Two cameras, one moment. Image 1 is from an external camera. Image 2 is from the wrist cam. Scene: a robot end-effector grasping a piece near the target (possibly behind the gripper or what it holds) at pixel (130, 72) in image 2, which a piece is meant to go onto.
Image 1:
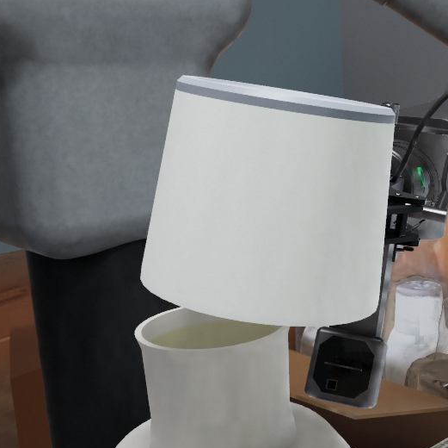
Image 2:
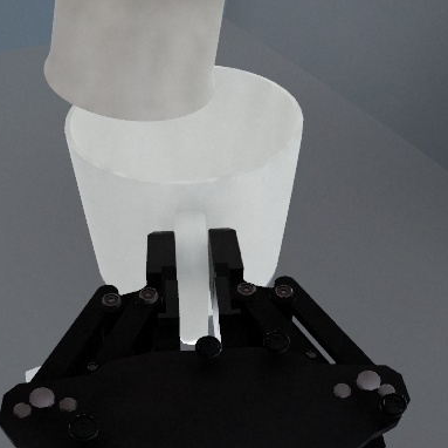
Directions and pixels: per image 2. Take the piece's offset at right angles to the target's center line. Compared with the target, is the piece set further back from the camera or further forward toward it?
Further back
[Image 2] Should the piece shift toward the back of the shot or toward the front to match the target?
Toward the front
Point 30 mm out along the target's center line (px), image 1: (208, 250)
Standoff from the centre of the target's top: 16.8 mm
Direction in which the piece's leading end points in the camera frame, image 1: [-0.16, 0.97, 0.18]
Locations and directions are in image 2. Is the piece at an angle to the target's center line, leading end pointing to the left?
Yes
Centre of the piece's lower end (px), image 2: (183, 113)
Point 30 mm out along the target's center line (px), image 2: (121, 140)
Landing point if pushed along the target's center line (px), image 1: (264, 328)
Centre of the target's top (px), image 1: (214, 323)
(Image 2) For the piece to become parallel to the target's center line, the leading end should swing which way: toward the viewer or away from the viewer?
Toward
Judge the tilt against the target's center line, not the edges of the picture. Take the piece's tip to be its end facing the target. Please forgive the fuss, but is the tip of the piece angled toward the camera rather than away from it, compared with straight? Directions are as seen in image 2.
No
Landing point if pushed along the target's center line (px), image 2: (190, 75)
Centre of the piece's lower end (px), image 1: (261, 286)
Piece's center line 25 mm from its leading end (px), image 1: (270, 223)
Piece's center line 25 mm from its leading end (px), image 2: (185, 167)
